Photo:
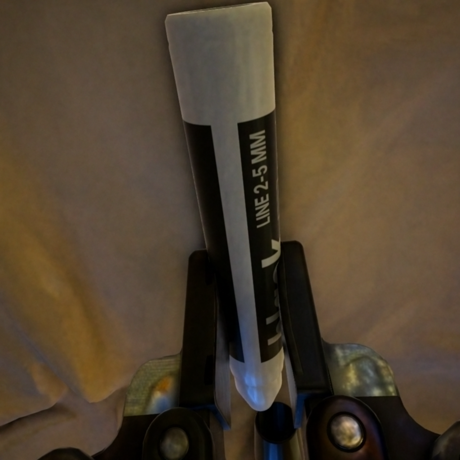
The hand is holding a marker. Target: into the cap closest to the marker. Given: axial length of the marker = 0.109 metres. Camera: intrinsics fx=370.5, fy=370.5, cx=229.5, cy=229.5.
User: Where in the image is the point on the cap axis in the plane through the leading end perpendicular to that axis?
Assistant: [273, 384]

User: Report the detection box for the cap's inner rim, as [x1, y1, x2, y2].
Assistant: [256, 402, 296, 441]

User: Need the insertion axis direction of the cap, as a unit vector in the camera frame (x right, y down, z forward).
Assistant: [0.11, 0.85, 0.52]

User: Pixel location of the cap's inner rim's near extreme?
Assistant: [278, 441]

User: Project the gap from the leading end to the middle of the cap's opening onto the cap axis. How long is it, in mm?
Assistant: 21 mm

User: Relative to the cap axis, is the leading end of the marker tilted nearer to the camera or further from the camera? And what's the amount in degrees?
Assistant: 1 deg further

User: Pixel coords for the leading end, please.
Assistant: [260, 399]

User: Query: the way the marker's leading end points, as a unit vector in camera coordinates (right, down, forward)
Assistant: [0.11, 0.84, 0.53]

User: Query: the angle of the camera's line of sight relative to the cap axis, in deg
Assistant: 31

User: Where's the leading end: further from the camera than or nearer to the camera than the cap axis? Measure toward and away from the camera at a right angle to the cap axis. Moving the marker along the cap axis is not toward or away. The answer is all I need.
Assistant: Nearer

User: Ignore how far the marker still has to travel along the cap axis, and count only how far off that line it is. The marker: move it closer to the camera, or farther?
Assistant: Farther

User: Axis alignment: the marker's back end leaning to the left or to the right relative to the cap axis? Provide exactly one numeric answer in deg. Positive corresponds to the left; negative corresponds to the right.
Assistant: 0

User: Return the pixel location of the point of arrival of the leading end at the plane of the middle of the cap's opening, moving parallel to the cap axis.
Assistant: [264, 436]
